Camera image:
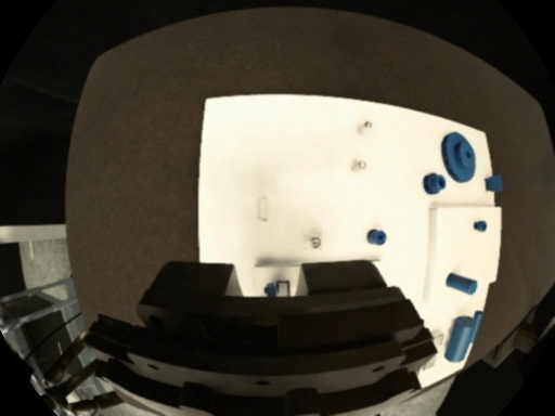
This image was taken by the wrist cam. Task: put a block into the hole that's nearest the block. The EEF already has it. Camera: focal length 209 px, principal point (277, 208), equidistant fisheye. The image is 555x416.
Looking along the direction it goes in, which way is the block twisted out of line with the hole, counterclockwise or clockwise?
It's twisted 9° counterclockwise out of line.
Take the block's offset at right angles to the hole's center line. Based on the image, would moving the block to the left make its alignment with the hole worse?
Yes
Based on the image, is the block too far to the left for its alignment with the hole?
Yes
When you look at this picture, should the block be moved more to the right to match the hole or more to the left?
right
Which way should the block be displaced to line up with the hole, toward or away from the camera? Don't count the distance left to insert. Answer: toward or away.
away
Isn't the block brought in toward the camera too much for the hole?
Yes
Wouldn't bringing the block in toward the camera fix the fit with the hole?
No
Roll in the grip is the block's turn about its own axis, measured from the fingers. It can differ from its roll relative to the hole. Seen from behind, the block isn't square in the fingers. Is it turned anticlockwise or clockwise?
anticlockwise
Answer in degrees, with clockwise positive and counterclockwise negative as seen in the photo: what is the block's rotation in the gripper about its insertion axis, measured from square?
-9°
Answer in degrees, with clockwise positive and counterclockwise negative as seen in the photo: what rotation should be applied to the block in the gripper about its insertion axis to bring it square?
+9°
